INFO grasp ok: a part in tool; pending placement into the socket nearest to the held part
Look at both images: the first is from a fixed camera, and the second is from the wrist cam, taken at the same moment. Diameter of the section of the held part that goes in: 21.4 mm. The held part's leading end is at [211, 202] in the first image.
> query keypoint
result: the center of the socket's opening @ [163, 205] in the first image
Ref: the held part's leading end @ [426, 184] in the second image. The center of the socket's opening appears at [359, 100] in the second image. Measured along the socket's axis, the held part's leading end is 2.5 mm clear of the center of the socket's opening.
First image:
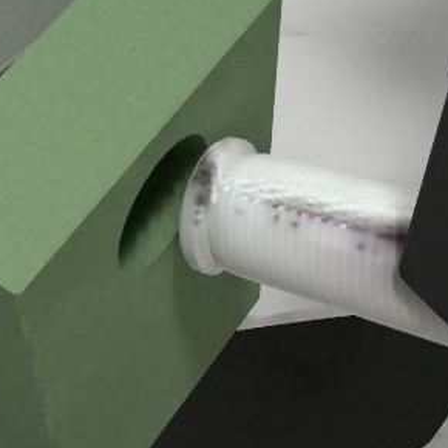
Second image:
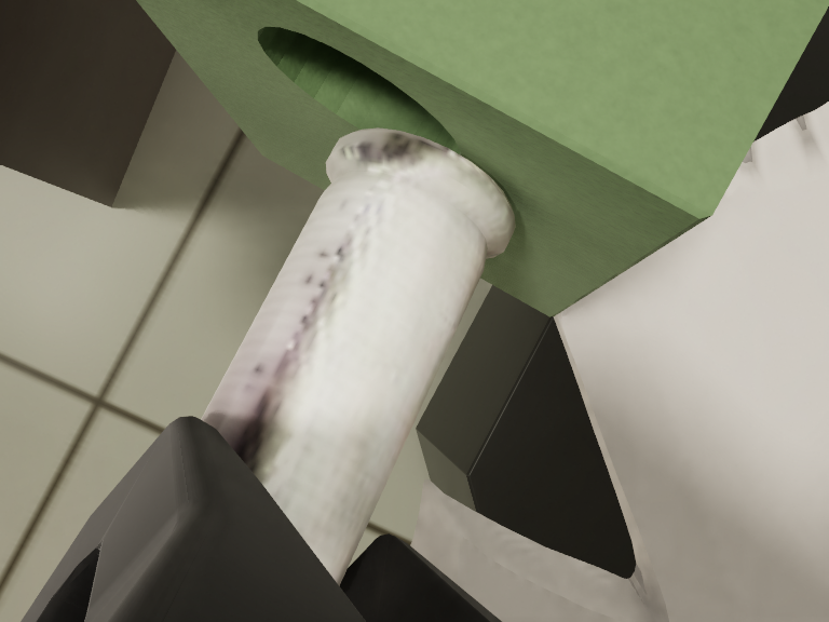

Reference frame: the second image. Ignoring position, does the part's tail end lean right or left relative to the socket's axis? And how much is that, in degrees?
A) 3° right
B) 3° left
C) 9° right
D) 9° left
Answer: A

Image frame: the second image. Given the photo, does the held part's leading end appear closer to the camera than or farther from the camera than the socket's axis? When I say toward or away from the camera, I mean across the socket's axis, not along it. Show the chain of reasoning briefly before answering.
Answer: The second image: leading end at [426, 184], socket at [359, 100]
The first image: leading end at [211, 202], socket at [163, 205]
Let g be the gap along the axis, d the offset away from the second image's camera, and s the offset to the right in the second image
s ≈ 10.5 mm
In the second image it looks 3.8 mm out along the axis: 0.97 g + 0.24 d - 0.01 s = 3.8
In the first image it looks -3.9 mm across the axis (down is positive): 0.65 d - 0.76 s = -3.9
Solving: g = 2.5 mm, d = 6.3 mm
Answer: Farther

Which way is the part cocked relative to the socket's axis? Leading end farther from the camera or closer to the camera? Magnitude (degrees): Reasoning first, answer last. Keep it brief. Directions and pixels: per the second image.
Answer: If it were straight, the part would be seen about 79° from end-on
It's seen about 66° from end-on
Its tail end leans 79 - 66 = 13° closer to the camera, so its leading end points farther from the camera
Answer: Farther, 13°

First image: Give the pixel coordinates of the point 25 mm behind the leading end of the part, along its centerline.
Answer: [368, 247]

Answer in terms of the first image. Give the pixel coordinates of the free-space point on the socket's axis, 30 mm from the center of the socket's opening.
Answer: [350, 307]

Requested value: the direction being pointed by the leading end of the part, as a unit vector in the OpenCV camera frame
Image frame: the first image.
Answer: [-0.77, -0.21, 0.60]

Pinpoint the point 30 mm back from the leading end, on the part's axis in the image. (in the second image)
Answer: [306, 435]

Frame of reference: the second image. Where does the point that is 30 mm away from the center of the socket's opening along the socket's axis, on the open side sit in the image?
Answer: [206, 359]

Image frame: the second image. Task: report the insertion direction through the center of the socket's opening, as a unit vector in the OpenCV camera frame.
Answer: [0.50, -0.87, 0.06]

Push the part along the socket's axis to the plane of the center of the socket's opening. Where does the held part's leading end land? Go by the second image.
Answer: [438, 165]

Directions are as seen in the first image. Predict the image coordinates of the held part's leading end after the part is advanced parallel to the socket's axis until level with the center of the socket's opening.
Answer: [197, 195]
